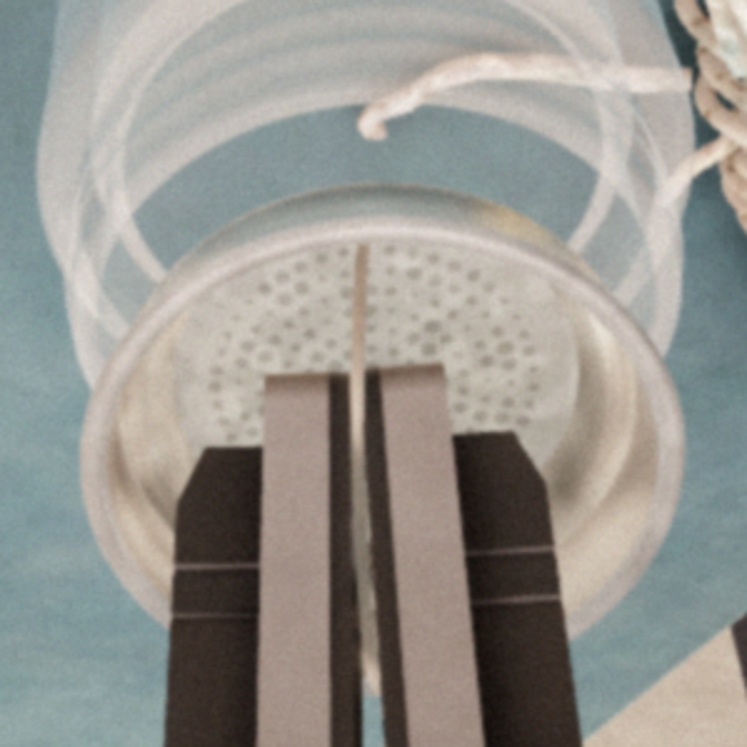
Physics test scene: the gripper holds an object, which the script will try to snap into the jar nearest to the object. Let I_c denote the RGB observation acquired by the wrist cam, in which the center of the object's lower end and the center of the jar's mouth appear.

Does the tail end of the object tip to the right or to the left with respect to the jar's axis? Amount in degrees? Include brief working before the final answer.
Leading end at (373, 385)
10 mm back along its center line: (377, 449)
If it were straight, that would be at (380, 467)
The difference has a component of 1.3 px to the left
At about 11.31 px/mm, that's 1.3 / 11.31 = 0.1 mm
Its tail end leans asin(0.1 / 10) = 1° that way, so its leading end points to the right
=> Left, 1°
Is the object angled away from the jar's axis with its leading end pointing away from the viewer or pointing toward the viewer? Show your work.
Leading end at (373, 385)
10 mm back along its center line: (377, 449)
If it were straight, that would be at (380, 467)
The difference has a component of 15.3 px toward the viewer
At about 7.34 px/mm, that's 15.3 / 7.34 = 2.1 mm
Its tail end leans asin(2.1 / 10) = 12° that way, so its leading end points away from the viewer
=> Away
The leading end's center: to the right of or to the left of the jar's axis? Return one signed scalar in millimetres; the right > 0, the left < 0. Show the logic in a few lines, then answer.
Leading end at (373, 385), jar at (373, 333)
Gap along the axis ≈ 6.3 mm
Pushed straight in, it lands at (369, 337)
Its miss has a component of 4.1 px to the left
Scale that way ≈ 10.49 px/mm
Offset = 4.1 / 10.49 = 0.4 mm
=> -0.4
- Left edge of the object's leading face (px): (146, 402)
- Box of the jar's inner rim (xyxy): [94, 109, 657, 508]
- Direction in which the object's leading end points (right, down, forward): [0.03, -0.59, 0.81]
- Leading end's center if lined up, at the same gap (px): (377, 381)
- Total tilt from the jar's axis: 12°
